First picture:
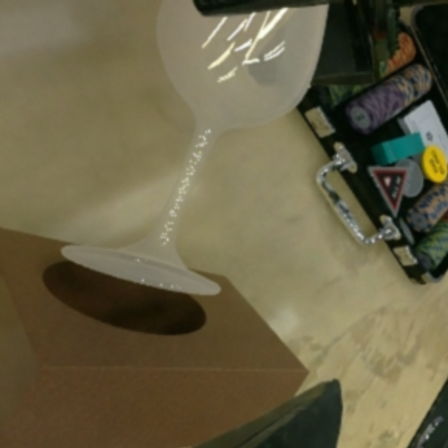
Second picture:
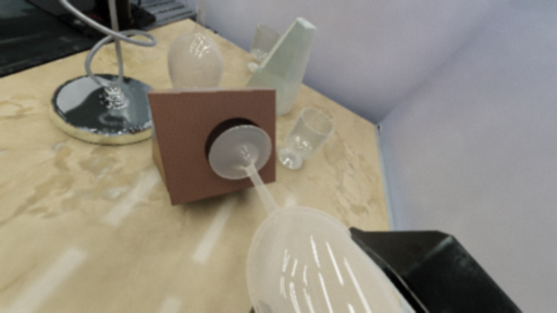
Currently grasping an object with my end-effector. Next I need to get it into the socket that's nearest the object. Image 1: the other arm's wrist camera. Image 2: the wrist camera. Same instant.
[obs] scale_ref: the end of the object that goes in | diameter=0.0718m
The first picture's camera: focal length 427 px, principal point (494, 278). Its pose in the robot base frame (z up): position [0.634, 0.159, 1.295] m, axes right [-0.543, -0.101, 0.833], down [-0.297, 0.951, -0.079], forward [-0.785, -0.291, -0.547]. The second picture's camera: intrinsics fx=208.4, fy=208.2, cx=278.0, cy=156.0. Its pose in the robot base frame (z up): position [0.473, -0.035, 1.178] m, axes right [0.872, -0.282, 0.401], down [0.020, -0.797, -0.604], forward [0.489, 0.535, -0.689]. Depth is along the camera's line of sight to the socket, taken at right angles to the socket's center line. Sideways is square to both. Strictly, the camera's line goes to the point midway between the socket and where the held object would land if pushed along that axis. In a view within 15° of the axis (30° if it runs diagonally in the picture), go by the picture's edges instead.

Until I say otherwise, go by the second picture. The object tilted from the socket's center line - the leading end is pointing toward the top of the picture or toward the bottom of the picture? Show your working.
Leading end at (241, 153)
50 mm back along its center line: (257, 181)
If it were straight, that would be at (257, 169)
The difference has a component of 12.2 px toward the bottom of the picture
At about 0.94 px/mm, that's 12.2 / 0.94 = 13.0 mm
Its tail end leans asin(13.0 / 50) = 15° that way, so its leading end points toward the top of the picture
Answer: Up

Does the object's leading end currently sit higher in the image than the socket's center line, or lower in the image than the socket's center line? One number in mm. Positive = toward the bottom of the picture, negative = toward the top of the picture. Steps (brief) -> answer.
Leading end at (241, 153), socket at (237, 149)
Gap along the axis ≈ 15.2 mm
Pushed straight in, it lands at (237, 149)
Its miss has a component of 0.0 px toward the top of the picture
Scale that way ≈ 0.79 px/mm
Offset = 0.0 / 0.79 = 0.0 mm
Answer: 0.0
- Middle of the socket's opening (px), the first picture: (133, 296)
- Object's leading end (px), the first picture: (146, 274)
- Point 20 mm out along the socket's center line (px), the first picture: (151, 267)
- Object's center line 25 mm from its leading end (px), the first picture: (164, 233)
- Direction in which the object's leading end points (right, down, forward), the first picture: [-0.34, 0.94, -0.07]
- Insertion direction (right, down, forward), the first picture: [-0.55, 0.83, 0.06]
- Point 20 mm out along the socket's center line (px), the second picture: (242, 154)
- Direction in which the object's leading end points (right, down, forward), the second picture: [-0.43, -0.56, 0.71]
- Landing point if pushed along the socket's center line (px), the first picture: (133, 296)
